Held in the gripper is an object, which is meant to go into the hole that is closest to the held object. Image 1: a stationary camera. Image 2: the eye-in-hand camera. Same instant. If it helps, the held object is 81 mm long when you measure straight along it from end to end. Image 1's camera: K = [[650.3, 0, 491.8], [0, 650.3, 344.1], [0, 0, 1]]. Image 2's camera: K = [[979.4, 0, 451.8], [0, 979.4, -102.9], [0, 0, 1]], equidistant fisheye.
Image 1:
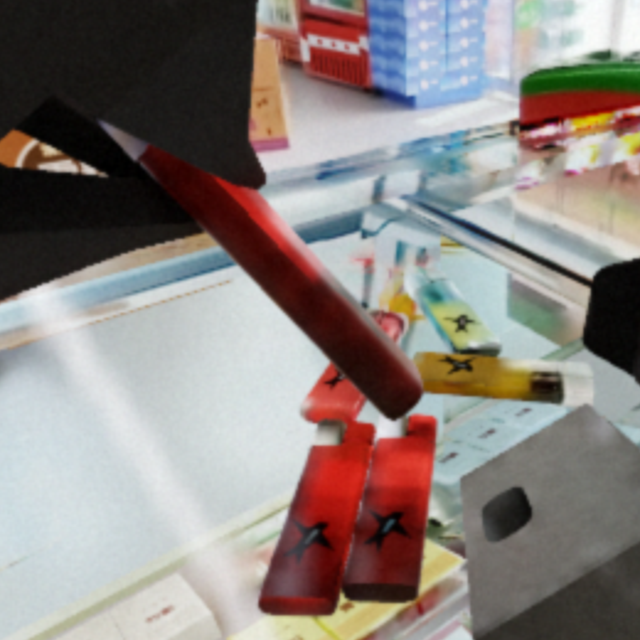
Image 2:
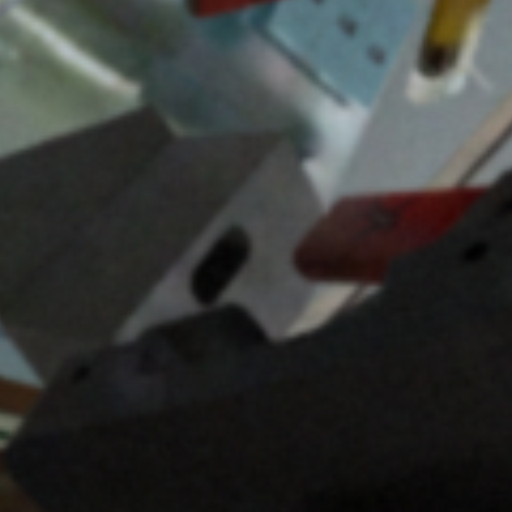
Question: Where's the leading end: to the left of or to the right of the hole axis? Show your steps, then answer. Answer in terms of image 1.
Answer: Leading end at (406, 396), hole at (505, 512)
Gap along the axis ≈ 31.2 mm
Pushed straight in, it lands at (481, 517)
Its miss has a component of 22.9 px to the left
Scale that way ≈ 4.72 px/mm
Offset = 22.9 / 4.72 = 4.9 mm
Answer: left

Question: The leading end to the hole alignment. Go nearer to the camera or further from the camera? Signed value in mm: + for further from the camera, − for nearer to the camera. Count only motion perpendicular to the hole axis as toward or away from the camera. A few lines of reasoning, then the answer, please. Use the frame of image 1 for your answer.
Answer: Image 1: leading end at (406, 396), hole at (505, 512)
Image 2: leading end at (325, 238), hole at (221, 264)
Let g be the gap along the axis, d the offset away from image 1's camera, and s the offset to the right in image 1
s ≈ -4.9 mm
In image 1 it looks 31.1 mm out along the axis: 0.94 g + 0.34 d + 0.01 s = 31.1
In image 2 it looks -7.2 mm across the axis (down is positive): -0.78 d + 0.63 s = -7.2
Solving: g = 31.2 mm, d = 5.3 mm
Answer: -5.3

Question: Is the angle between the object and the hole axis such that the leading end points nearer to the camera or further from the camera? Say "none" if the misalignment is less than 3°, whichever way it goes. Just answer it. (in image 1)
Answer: further

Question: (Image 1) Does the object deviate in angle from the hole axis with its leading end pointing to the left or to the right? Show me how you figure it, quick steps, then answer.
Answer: Leading end at (406, 396)
50 mm back along its center line: (232, 209)
If it were straight, that would be at (277, 187)
The difference has a component of 48.2 px to the left
At about 5.21 px/mm, that's 48.2 / 5.21 = 9.3 mm
Its tail end leans asin(9.3 / 50) = 11° that way, so its leading end points to the right
Answer: right
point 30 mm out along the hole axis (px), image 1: (431, 392)
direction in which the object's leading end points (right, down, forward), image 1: [0.62, 0.73, 0.29]
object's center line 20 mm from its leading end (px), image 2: (387, 237)
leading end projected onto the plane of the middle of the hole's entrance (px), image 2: (221, 234)

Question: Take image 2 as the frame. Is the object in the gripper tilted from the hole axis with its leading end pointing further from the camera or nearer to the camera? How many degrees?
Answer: 14° further

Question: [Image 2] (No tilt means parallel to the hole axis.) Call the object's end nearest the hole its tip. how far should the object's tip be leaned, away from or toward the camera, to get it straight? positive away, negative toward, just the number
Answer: -14°
